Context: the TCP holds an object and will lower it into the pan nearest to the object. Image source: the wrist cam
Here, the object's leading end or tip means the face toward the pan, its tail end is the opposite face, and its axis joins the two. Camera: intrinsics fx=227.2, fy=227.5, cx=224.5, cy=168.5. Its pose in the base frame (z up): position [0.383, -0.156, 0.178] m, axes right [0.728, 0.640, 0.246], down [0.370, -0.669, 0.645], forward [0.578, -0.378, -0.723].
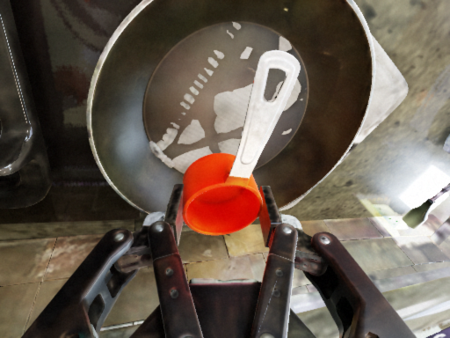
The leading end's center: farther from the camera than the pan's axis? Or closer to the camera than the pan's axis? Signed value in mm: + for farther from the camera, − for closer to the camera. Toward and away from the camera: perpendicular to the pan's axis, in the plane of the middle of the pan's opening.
+15.4

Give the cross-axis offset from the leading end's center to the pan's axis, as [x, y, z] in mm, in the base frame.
[1.4, 32.9, 0.0]

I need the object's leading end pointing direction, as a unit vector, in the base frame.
[0.07, 0.06, -1.00]

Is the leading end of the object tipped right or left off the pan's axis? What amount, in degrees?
5 degrees right

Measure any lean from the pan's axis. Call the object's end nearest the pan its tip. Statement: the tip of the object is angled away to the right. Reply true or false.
true

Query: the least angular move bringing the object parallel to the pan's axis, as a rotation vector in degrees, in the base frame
[-3, 4, 0]

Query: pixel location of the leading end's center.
(217, 178)

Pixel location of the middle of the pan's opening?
(244, 143)

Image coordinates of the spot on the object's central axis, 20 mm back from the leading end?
(220, 198)

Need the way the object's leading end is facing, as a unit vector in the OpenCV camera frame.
[-0.16, -0.66, 0.74]

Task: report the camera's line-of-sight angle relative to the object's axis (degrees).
45

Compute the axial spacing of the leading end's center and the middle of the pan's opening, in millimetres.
7.3

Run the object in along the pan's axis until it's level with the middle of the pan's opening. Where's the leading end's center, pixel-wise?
(215, 172)
